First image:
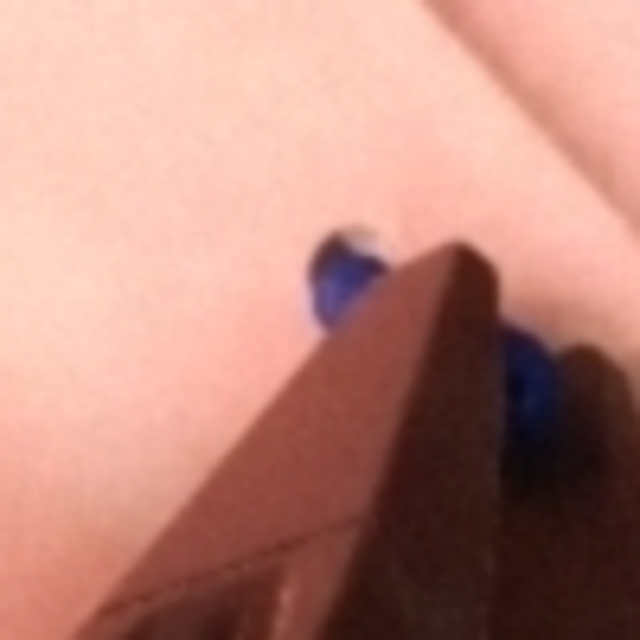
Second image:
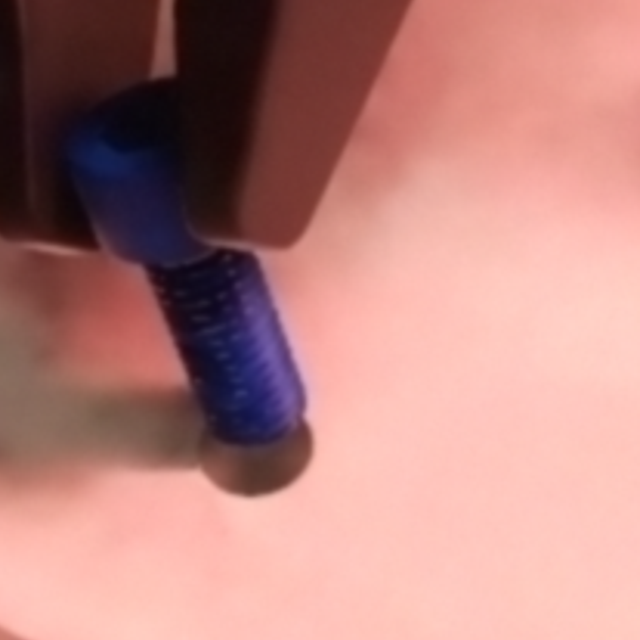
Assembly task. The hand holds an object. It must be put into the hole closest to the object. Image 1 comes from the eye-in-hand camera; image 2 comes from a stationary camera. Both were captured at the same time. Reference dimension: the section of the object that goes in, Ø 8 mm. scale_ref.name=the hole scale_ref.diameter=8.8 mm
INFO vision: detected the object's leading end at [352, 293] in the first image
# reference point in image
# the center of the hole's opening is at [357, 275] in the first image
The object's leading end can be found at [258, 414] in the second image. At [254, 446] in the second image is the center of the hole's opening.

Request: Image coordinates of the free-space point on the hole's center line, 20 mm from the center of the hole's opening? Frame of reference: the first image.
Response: [428, 279]

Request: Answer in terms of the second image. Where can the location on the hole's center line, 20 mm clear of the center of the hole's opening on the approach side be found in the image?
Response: [227, 288]

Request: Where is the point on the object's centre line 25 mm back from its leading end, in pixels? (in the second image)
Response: [160, 155]

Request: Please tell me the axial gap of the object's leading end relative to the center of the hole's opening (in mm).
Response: 1.8 mm

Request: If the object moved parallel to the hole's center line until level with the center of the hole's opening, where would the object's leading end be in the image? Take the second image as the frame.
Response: [260, 427]

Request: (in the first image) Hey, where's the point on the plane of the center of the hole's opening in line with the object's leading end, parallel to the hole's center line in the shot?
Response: [347, 293]

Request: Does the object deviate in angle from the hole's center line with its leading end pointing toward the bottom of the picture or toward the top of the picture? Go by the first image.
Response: Up

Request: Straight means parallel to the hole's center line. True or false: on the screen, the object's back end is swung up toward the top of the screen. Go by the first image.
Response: False

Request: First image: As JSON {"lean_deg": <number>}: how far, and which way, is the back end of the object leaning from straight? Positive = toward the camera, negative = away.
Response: {"lean_deg": -7.7}

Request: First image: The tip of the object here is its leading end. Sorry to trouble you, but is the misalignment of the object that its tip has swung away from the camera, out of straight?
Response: No

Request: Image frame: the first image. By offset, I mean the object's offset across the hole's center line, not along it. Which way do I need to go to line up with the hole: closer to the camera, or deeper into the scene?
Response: Deeper into the scene.

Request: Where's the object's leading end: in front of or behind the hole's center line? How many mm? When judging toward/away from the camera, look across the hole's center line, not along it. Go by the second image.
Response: Behind, 1.7 mm
